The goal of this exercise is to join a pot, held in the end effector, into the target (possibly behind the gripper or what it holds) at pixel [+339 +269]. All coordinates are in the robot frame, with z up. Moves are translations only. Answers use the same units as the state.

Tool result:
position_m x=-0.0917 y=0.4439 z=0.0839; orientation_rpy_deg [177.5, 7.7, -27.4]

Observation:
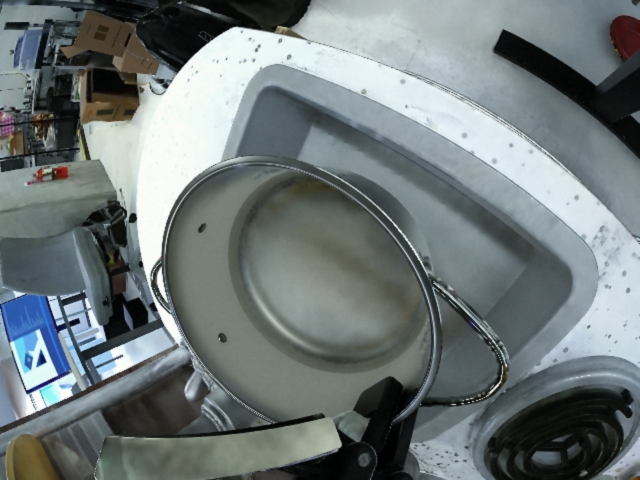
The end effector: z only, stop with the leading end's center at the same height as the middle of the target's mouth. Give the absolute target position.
x=-0.0917 y=0.4439 z=0.0716
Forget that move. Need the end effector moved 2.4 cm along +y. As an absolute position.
x=-0.0917 y=0.4679 z=0.0839
